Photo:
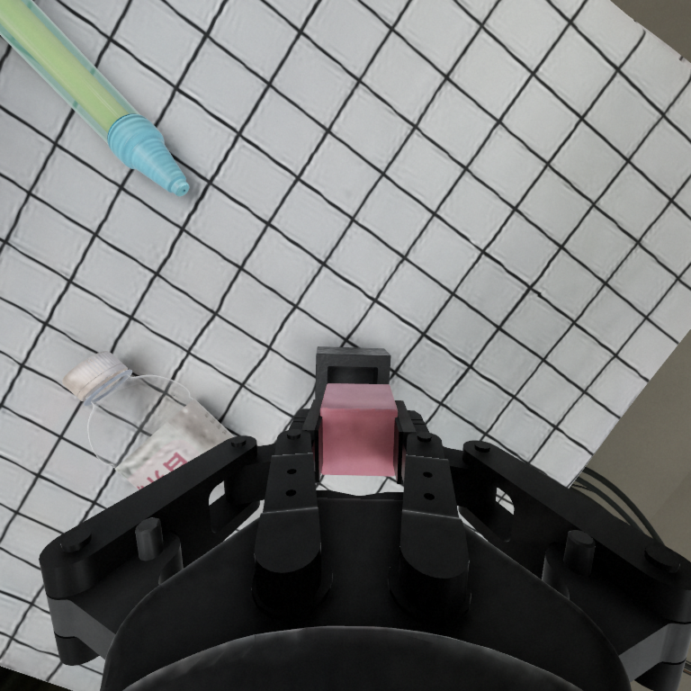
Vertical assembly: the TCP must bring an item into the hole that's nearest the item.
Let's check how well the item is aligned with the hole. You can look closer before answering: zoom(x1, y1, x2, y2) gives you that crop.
zoom(290, 290, 470, 470)
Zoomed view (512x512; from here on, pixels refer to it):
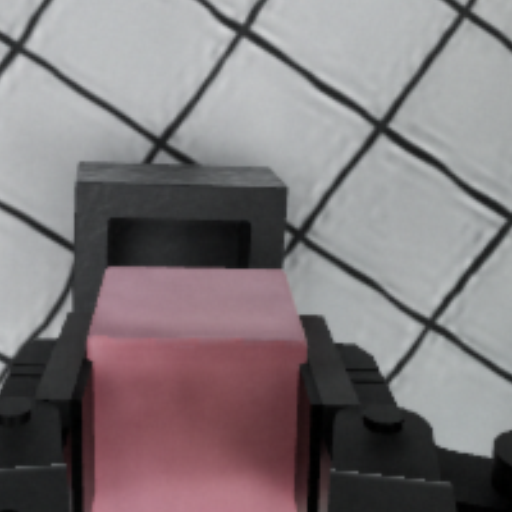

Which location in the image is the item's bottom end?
(194, 348)

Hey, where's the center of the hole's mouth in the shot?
(177, 286)

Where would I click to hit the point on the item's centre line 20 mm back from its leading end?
(194, 398)

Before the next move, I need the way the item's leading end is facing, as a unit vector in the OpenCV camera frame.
[0.03, -0.21, 0.98]

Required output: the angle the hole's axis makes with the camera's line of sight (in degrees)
18.9

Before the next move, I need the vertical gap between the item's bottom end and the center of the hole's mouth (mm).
60

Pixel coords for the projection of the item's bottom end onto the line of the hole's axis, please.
(201, 387)

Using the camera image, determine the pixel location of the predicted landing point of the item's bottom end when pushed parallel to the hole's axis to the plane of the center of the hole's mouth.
(171, 256)

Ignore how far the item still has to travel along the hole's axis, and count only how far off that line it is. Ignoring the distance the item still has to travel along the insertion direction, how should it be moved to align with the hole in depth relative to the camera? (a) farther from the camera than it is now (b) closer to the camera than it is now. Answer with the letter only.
a

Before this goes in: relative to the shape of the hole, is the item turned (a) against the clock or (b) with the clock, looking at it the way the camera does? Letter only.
a
